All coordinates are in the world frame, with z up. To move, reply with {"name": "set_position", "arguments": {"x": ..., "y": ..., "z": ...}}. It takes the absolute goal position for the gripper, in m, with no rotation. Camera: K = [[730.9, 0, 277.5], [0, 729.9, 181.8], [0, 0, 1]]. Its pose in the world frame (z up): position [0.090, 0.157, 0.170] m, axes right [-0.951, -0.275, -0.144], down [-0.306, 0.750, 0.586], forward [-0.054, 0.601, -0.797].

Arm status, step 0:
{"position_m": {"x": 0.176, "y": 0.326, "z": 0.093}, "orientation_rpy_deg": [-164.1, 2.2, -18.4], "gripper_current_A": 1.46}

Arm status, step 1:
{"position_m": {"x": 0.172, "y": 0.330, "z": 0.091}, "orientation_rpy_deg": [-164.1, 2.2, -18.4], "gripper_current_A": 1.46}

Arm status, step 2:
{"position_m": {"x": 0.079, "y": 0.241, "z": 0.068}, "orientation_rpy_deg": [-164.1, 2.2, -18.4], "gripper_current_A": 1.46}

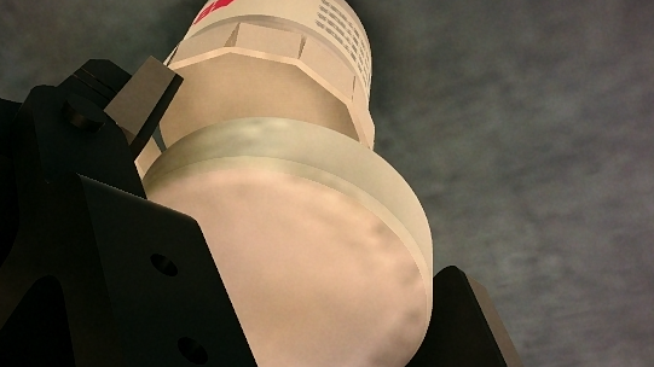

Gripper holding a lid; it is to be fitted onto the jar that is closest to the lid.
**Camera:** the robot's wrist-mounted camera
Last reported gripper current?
1.46 A
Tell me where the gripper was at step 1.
{"x": 0.172, "y": 0.330, "z": 0.091}
